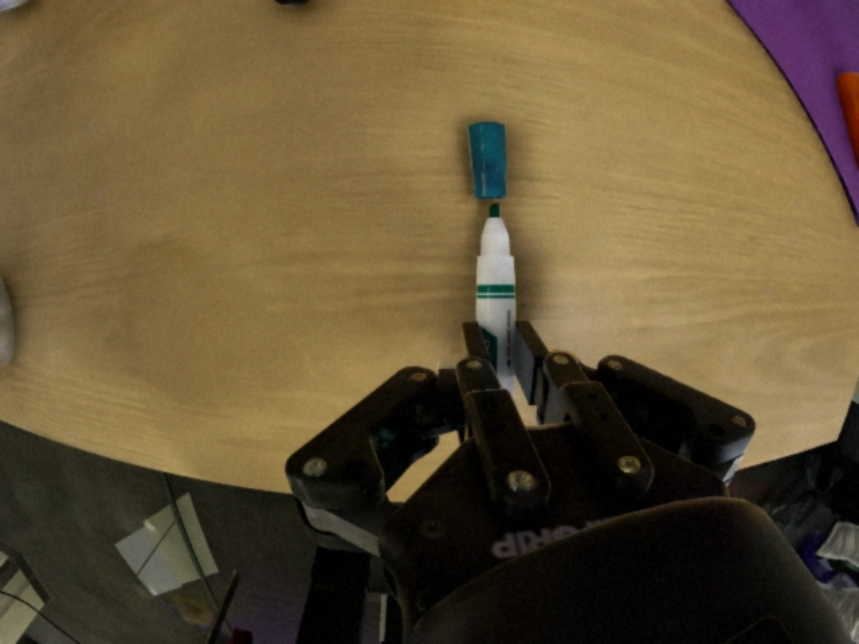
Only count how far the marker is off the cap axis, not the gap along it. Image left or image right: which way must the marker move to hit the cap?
Image left
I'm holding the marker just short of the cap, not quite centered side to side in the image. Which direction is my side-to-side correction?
Leftward.
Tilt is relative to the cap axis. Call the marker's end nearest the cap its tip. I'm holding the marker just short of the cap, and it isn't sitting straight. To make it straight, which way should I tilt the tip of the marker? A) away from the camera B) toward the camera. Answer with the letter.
B
